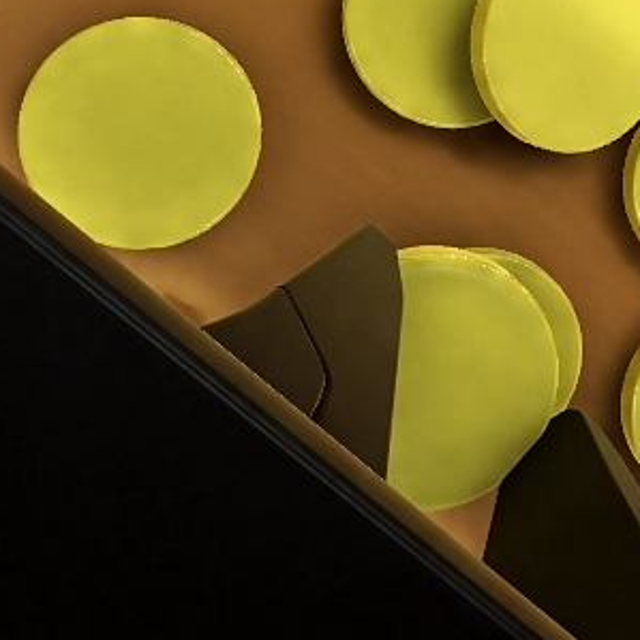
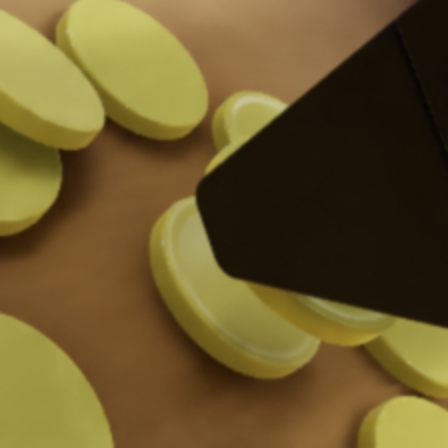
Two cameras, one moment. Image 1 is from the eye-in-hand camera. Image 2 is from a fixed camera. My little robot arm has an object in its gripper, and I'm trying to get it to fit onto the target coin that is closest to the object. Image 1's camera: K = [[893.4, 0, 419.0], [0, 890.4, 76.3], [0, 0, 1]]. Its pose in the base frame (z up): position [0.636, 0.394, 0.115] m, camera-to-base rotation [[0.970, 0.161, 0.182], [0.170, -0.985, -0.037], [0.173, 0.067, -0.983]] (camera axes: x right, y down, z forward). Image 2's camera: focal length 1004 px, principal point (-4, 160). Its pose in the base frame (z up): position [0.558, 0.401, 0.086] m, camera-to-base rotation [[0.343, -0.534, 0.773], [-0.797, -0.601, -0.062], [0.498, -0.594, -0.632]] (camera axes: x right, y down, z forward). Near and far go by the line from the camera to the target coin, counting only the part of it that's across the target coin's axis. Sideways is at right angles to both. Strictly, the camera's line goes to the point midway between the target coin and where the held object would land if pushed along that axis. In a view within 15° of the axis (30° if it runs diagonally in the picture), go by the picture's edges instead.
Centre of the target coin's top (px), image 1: (480, 360)
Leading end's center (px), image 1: (425, 371)
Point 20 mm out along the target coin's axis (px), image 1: (524, 429)
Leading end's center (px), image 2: (294, 243)
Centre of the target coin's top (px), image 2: (245, 276)
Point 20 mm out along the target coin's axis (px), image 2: (346, 195)
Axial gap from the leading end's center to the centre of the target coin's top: 17 mm
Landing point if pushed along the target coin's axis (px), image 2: (208, 311)
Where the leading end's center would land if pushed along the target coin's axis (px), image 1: (402, 320)
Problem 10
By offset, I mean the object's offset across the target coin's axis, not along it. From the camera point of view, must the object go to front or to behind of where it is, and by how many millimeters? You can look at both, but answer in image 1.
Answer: To behind, 10 mm
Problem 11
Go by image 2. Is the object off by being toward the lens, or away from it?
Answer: Toward the lens, 12 mm.
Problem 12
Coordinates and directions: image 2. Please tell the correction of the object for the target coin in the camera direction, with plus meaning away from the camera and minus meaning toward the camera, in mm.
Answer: +12 mm
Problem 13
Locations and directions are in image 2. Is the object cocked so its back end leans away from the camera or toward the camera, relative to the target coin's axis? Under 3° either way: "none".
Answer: none
